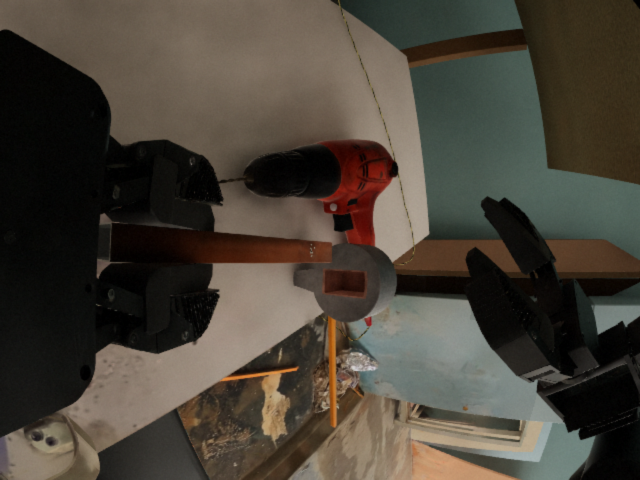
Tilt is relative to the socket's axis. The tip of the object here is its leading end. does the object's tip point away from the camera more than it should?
yes
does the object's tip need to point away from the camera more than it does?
no
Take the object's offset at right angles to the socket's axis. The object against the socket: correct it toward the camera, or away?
toward the camera
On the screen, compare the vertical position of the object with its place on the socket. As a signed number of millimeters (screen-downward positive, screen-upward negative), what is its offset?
-31.0 mm
